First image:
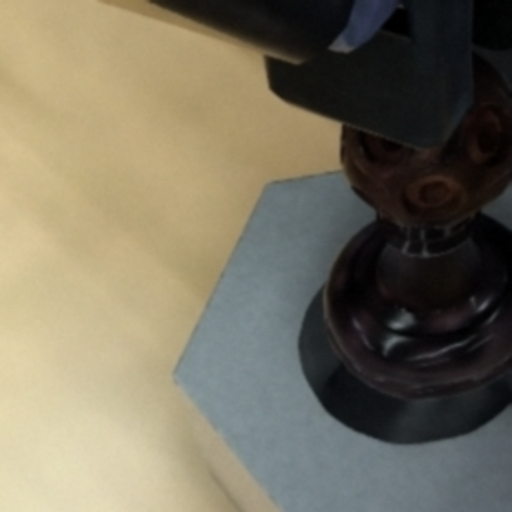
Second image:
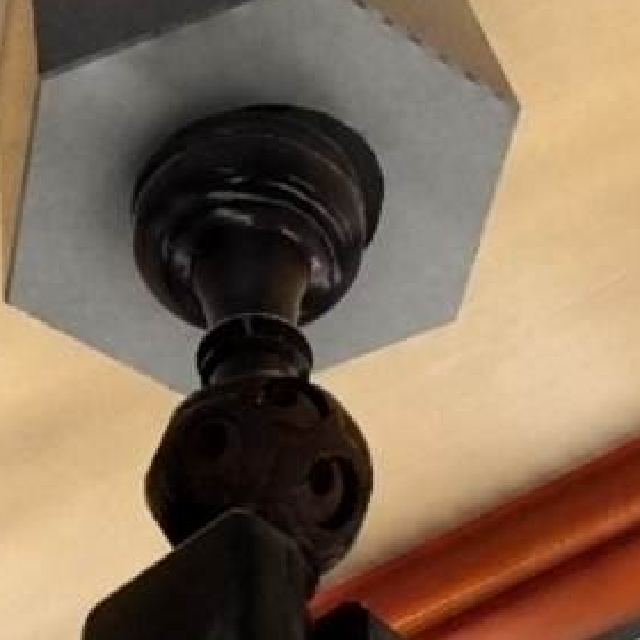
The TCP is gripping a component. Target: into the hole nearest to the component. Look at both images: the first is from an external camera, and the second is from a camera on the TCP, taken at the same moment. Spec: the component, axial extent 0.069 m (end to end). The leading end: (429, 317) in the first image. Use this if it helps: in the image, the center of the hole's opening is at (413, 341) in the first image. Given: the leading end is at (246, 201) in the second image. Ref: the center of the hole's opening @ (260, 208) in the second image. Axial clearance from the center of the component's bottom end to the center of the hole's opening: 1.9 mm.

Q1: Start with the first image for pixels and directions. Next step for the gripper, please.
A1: Swing the component's tail end 7° toward the camera, pivoting on its leading end. Move the component 2 mm left and 3 mm toward the camera. Then guide it straight in.

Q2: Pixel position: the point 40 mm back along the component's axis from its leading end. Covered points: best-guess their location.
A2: (422, 152)

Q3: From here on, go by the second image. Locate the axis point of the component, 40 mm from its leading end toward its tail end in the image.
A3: (255, 458)

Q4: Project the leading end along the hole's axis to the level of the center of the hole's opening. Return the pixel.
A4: (244, 191)

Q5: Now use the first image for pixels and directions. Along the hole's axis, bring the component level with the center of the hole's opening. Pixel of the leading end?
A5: (429, 323)
